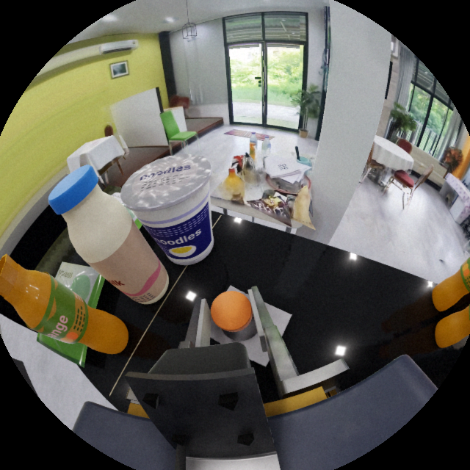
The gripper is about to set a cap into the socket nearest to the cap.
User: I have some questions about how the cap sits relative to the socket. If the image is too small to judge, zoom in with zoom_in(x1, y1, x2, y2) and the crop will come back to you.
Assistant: zoom_in(210, 280, 310, 380)
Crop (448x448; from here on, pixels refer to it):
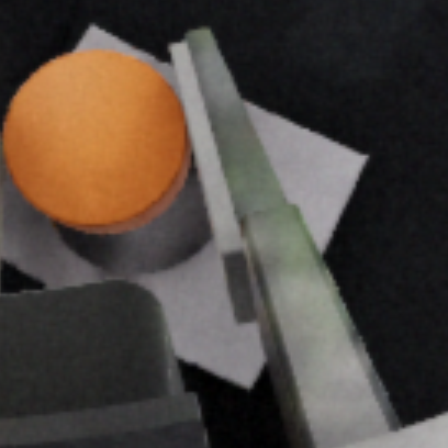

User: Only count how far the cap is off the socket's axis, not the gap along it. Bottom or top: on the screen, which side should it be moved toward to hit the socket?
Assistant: bottom

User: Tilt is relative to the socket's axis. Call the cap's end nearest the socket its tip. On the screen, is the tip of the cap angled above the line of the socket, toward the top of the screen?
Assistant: Yes

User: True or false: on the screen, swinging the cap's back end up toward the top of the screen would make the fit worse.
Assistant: False

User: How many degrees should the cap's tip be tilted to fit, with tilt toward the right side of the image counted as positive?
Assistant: -3.8°

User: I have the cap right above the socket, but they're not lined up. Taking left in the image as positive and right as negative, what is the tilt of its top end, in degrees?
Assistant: 3.8°

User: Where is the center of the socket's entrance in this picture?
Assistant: (136, 185)

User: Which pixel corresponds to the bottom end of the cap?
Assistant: (105, 151)

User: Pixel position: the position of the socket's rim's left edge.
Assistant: (43, 185)

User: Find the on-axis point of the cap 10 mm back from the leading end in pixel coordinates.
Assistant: (98, 143)

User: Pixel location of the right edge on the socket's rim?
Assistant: (229, 181)

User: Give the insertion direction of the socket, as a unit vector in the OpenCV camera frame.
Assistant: [0.05, 0.64, 0.77]

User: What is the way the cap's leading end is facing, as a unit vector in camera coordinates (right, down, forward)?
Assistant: [0.11, 0.57, 0.82]

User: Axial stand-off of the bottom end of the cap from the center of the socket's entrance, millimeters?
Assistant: Unclear when looking along the axis: probably 0 to 10 mm. A look from the side would help.

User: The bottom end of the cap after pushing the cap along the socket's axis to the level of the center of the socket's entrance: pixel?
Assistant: (107, 158)

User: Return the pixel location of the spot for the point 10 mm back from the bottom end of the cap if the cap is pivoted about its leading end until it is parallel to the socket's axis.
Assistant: (102, 138)
